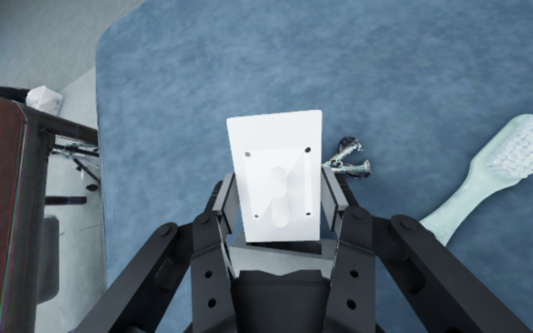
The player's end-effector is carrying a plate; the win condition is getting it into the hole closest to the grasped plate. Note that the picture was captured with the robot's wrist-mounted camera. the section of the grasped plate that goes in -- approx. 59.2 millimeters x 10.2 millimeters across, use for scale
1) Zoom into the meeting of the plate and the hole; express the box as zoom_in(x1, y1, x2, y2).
zoom_in(200, 90, 440, 330)
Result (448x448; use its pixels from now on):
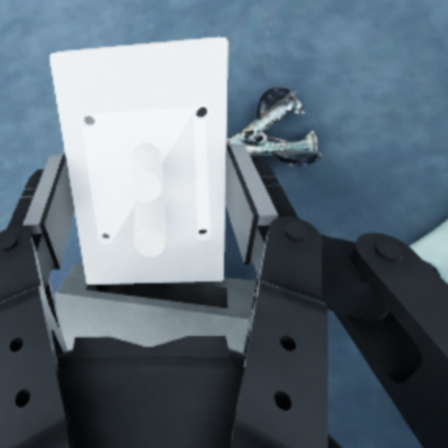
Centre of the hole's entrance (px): (154, 288)
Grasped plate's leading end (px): (153, 274)
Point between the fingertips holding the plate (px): (146, 171)
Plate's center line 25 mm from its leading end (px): (150, 227)
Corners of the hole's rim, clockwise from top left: (94, 273), (227, 288), (227, 308), (85, 289)
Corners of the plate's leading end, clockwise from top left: (90, 268), (218, 264), (223, 281), (86, 285)
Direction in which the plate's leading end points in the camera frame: [0.09, 0.94, 0.33]
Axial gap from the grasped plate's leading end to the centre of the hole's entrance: 4.3 mm
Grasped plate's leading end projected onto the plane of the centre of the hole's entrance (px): (154, 283)

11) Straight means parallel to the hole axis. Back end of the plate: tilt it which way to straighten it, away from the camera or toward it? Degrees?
Away from the camera, 6°

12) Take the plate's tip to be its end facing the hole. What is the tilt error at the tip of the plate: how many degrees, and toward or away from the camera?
6° away from the camera

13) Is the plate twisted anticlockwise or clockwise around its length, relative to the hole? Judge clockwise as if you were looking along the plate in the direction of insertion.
Anticlockwise

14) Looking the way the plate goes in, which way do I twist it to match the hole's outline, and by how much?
Clockwise, 12°

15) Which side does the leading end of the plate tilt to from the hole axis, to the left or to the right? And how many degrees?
0°

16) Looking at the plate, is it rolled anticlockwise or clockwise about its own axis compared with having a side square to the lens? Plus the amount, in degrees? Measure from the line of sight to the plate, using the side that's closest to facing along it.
2° clockwise

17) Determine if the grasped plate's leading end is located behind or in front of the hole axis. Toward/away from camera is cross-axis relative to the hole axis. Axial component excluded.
Behind

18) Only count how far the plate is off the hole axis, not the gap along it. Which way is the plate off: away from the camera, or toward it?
away
